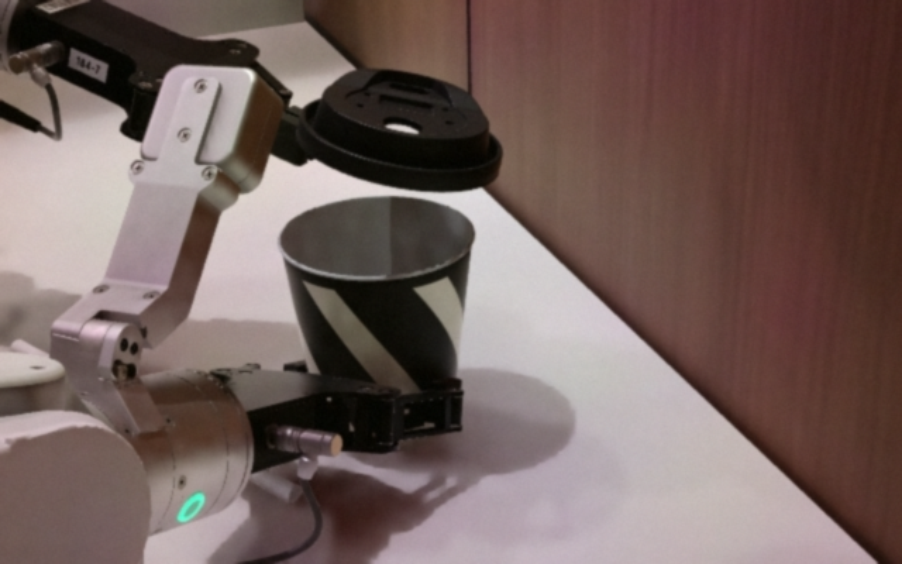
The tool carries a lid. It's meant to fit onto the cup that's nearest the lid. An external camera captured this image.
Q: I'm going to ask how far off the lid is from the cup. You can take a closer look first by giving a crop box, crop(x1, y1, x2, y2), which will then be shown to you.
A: crop(130, 0, 620, 490)
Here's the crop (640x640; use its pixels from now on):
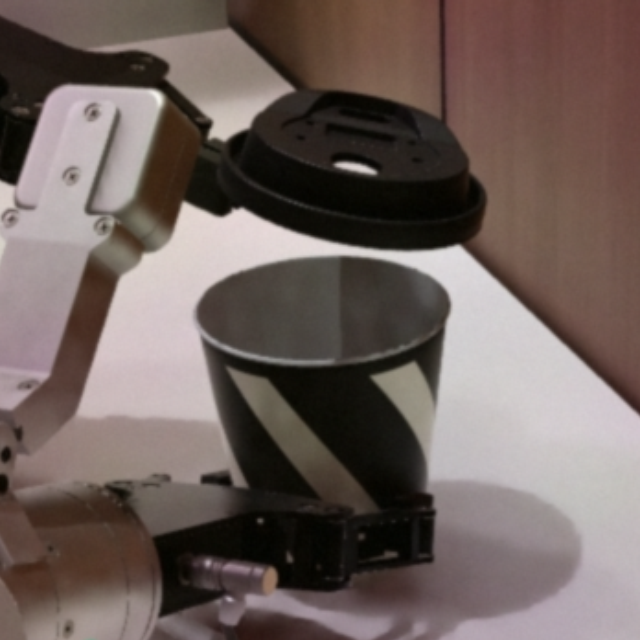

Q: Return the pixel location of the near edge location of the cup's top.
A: (323, 362)

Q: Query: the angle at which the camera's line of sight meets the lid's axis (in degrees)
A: 70

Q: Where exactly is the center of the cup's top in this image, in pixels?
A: (322, 305)

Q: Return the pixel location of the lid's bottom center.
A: (350, 196)

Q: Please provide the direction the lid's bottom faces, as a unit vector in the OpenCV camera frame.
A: [-0.19, 0.89, 0.41]

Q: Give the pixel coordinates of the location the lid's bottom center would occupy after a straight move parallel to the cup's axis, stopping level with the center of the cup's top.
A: (354, 304)

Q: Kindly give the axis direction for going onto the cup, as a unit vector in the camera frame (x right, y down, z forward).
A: [0.02, 0.90, 0.44]

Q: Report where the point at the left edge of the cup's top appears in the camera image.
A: (191, 311)

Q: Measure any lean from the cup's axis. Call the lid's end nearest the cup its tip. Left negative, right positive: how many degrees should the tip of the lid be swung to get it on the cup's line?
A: 13°

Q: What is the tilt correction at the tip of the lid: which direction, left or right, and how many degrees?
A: Right, 13°

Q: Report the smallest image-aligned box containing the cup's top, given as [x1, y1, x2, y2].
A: [192, 254, 451, 362]

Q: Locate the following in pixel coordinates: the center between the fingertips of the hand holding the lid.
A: (245, 189)
